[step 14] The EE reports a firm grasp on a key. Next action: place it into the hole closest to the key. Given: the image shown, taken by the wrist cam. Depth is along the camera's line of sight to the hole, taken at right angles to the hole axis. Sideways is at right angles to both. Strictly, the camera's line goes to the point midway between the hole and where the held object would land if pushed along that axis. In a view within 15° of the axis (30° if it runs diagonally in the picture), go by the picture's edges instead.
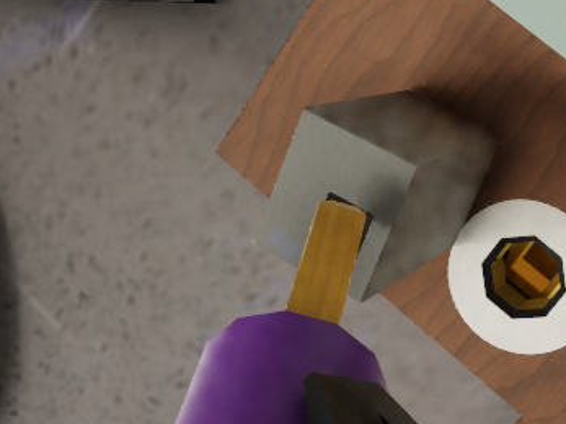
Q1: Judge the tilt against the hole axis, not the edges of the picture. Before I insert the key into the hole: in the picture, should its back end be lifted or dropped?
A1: Lifted

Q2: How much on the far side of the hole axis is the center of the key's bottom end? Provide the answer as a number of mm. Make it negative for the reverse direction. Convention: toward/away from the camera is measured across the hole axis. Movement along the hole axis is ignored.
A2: -4

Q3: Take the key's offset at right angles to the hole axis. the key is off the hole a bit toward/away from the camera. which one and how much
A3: toward, 4 mm

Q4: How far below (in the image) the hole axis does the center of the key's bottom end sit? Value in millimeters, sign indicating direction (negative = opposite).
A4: -2

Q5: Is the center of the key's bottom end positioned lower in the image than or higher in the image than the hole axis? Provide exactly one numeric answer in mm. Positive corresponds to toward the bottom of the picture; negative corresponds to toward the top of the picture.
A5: -2

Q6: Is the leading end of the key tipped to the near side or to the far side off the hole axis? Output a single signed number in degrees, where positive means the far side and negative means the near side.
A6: +1

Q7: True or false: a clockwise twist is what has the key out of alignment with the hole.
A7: False

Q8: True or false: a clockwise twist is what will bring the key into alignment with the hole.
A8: True
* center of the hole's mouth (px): [342, 226]
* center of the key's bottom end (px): [341, 215]
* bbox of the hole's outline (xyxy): [310, 191, 374, 261]
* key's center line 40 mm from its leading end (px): [285, 413]
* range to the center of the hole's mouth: 16.8 cm
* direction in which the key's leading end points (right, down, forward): [0.11, -0.55, 0.83]
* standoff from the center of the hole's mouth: 8 mm
